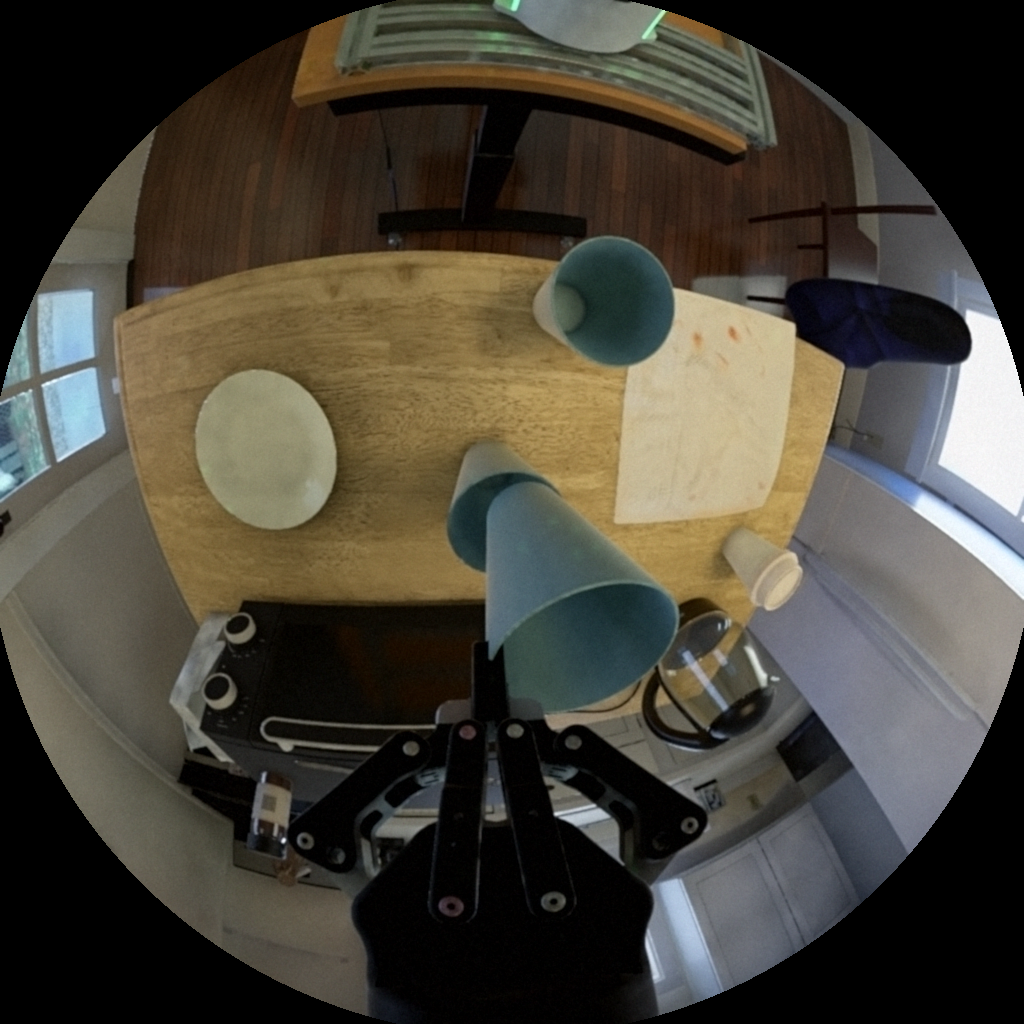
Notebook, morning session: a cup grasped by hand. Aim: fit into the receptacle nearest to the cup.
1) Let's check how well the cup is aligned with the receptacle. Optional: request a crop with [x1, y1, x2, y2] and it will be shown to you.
[340, 330, 750, 740]
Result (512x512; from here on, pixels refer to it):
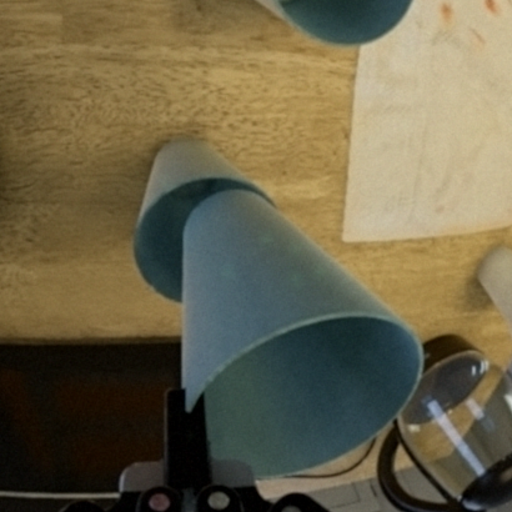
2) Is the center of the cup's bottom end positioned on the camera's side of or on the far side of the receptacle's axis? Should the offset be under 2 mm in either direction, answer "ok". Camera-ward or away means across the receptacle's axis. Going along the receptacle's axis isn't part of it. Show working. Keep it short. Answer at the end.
Leading end at (230, 231), receptacle at (210, 246)
Gap along the axis ≈ 3.1 mm
Pushed straight in, it lands at (229, 229)
Its miss has a component of 10.4 px towards the camera
Scale that way ≈ 1.5 px/mm
Offset = 10.4 / 1.5 = 6.9 mm
So: camera's side
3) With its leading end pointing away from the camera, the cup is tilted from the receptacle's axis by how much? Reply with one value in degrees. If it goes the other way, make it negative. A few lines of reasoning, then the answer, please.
If it were straight, the cup would be seen about 32° from end-on
It's seen about 32° from end-on
Its rear end leans 32 - 32 = 0°
So: 0
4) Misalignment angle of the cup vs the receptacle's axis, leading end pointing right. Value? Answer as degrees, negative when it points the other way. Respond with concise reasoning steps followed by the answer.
Leading end at (230, 231)
50 mm back along its center line: (253, 283)
If it were straight, that would be at (251, 283)
The difference has a component of 2.4 px right
At about 2.15 px/mm, that's 2.4 / 2.15 = 1.1 mm
Its rear end leans asin(1.1 / 50) = 1° that way, so its leading end points left
So: -1
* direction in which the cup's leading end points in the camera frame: [-0.19, -0.48, 0.86]
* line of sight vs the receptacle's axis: 32°
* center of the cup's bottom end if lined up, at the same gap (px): (211, 249)
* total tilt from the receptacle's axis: 1°
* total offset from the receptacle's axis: 15.1 mm
